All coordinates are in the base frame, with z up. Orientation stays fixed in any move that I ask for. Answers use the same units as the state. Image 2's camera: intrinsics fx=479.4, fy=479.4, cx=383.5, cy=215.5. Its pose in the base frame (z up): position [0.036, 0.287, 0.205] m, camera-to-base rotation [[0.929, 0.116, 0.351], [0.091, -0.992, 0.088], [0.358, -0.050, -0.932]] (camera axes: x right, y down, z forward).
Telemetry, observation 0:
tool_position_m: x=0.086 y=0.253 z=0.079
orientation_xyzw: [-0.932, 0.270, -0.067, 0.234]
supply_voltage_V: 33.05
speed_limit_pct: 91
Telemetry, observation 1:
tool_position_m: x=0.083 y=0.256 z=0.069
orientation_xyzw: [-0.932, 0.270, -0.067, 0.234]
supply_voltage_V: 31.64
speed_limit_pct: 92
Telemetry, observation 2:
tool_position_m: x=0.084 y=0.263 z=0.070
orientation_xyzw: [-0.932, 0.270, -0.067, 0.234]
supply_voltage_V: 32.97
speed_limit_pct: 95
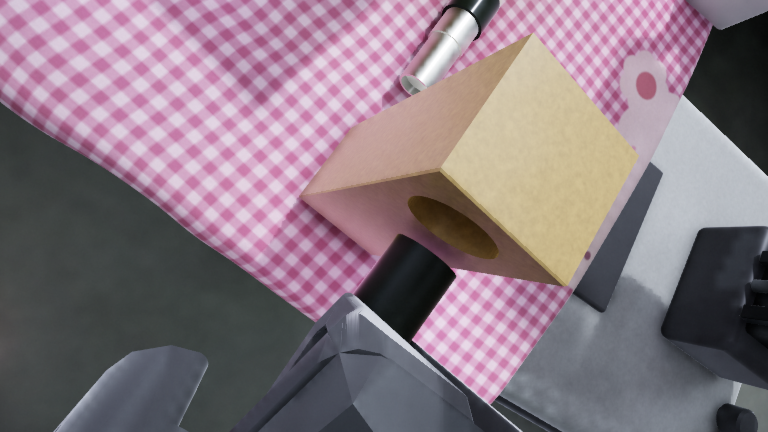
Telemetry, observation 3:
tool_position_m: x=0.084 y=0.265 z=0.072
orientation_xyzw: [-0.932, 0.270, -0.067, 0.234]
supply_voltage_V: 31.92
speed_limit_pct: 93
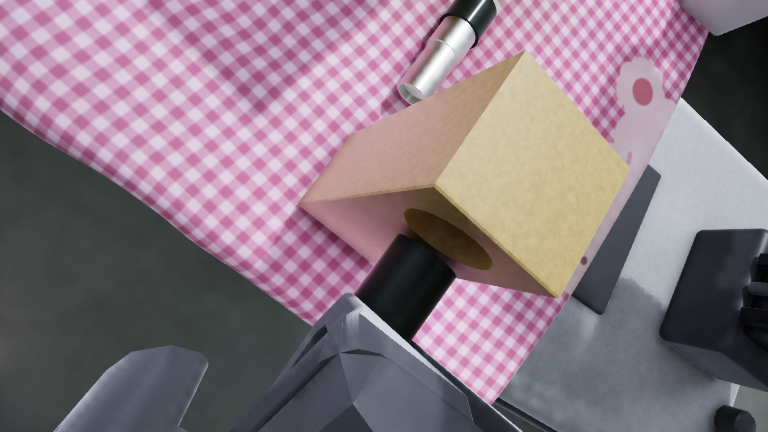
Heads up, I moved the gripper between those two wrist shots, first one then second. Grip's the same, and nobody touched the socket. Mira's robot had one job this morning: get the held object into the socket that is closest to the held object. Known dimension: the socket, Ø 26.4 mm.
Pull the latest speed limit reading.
93%

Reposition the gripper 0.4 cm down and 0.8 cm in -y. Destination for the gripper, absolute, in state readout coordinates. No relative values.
x=0.084 y=0.257 z=0.068

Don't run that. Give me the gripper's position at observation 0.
x=0.086 y=0.253 z=0.079
